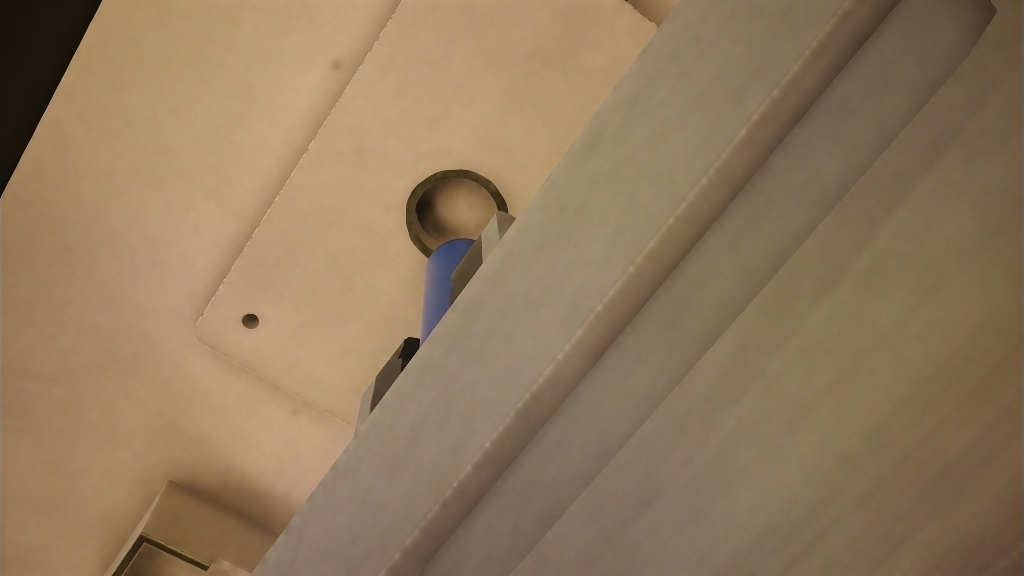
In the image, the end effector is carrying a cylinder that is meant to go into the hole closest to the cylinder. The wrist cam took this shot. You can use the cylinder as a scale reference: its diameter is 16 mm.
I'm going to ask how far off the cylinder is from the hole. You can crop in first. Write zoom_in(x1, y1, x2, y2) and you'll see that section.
zoom_in(360, 120, 610, 370)
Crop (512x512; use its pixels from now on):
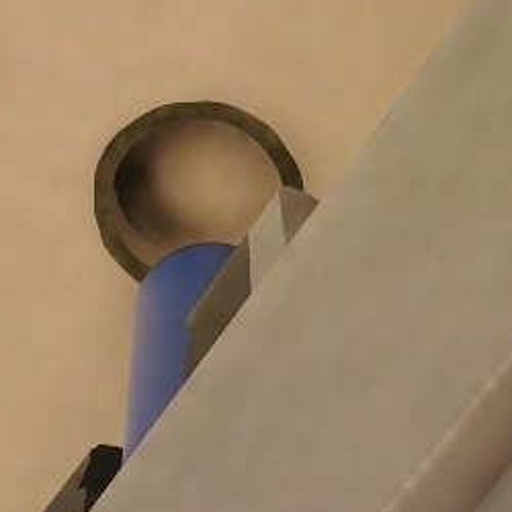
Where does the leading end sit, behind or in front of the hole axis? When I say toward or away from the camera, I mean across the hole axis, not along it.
Behind
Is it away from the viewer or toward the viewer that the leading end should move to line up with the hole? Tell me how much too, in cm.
1.00 cm toward
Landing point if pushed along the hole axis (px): (211, 293)
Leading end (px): (211, 313)
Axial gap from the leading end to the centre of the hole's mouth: 0.56 cm
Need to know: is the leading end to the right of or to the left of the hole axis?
Right
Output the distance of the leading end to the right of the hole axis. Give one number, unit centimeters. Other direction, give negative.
0.16
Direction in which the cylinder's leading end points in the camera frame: [-0.06, -0.41, 0.91]
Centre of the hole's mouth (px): (197, 202)
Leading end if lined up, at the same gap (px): (196, 220)
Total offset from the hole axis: 1.02 cm
